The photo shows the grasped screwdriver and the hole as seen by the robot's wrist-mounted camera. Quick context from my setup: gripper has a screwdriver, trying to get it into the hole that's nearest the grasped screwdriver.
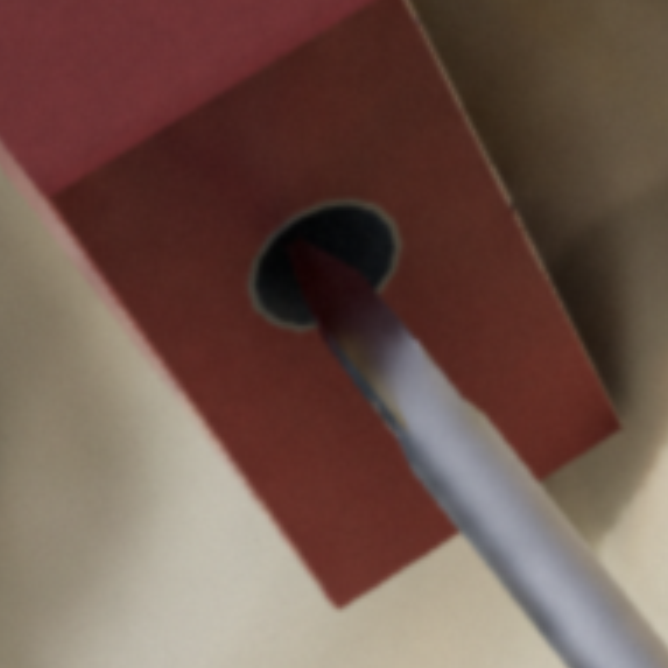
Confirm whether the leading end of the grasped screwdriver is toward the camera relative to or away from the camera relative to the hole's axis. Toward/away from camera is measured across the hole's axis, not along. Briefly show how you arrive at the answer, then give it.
Leading end at (293, 245), hole at (325, 265)
Gap along the axis ≈ 0.9 mm
Pushed straight in, it lands at (284, 233)
Its miss has a component of 49.7 px toward the camera
Scale that way ≈ 13.68 px/mm
Offset = 49.7 / 13.68 = 3.6 mm
So: toward
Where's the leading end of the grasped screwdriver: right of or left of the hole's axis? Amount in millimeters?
left, 0.7 mm
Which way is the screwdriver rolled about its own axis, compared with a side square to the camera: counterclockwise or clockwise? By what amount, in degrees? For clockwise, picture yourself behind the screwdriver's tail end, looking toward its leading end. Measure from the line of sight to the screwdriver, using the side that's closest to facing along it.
clockwise, 10°
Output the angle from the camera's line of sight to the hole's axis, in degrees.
50°
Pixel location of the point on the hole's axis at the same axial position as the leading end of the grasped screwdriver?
(335, 277)
